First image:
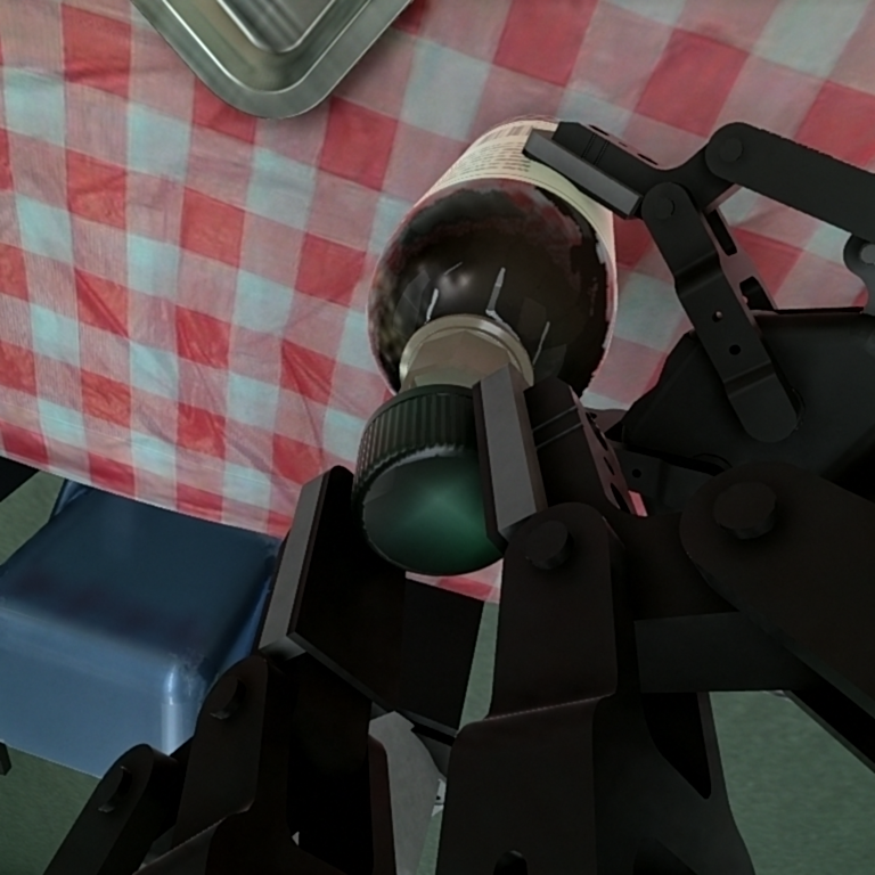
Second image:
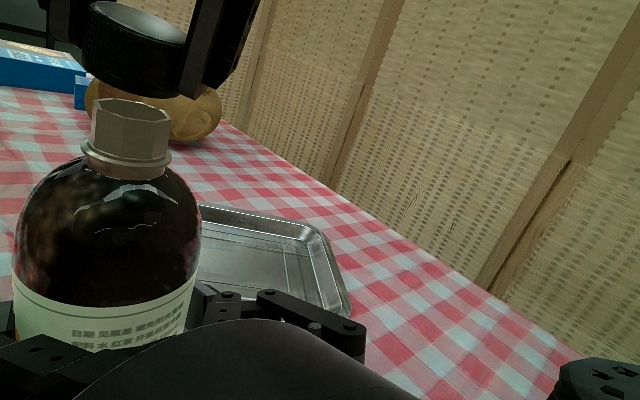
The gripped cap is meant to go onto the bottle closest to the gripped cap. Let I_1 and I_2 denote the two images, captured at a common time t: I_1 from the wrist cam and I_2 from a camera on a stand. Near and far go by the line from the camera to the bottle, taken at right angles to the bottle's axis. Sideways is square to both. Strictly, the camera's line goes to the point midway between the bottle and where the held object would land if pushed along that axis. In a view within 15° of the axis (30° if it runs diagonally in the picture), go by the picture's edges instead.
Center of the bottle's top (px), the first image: (451, 415)
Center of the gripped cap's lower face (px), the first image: (441, 453)
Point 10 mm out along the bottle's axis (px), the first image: (441, 443)
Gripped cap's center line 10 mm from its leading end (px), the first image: (441, 488)
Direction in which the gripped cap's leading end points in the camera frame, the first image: [0.01, -0.58, 0.82]
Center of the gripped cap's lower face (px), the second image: (135, 75)
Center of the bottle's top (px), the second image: (133, 109)
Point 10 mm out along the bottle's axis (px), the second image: (137, 80)
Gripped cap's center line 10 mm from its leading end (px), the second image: (141, 46)
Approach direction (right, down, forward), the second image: [-0.31, 0.87, 0.37]
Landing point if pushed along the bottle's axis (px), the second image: (131, 109)
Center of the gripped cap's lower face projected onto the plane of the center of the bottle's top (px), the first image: (453, 420)

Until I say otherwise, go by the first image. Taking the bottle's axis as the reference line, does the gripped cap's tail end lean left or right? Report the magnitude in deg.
12 degrees right

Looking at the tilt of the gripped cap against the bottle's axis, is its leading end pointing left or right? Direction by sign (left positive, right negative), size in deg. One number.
12

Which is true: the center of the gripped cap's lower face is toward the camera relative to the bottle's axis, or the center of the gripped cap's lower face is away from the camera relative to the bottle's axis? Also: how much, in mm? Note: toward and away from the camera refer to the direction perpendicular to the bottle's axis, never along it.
1.0 mm away

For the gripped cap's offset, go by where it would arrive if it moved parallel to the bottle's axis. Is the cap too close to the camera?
No.

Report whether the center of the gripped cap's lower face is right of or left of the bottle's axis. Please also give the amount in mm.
0.6 mm right

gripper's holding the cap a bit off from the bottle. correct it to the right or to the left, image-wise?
to the left
